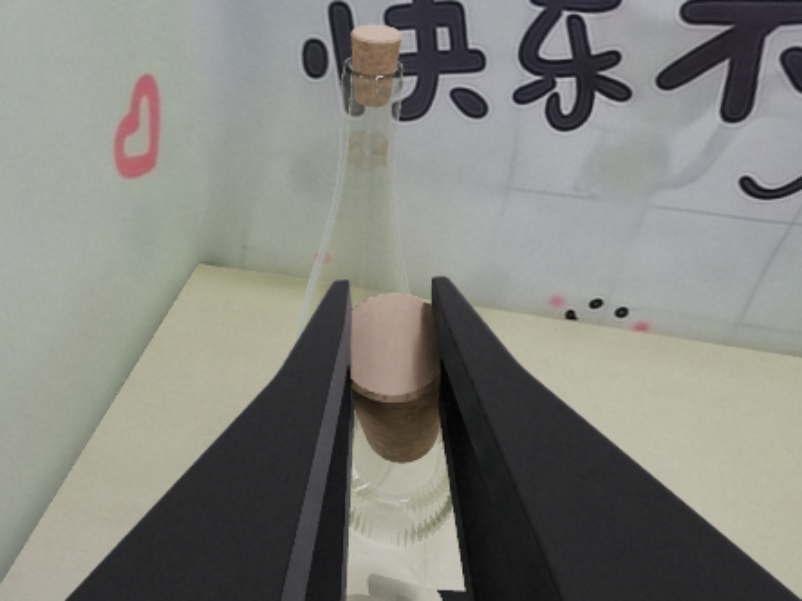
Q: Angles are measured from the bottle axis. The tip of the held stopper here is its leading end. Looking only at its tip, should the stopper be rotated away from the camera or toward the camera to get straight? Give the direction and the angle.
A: Toward the camera, 8°

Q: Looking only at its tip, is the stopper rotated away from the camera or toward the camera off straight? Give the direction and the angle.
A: Away from the camera, 8°

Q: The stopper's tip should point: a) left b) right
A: a

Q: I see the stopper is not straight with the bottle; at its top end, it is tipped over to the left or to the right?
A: It is tipped to the left.
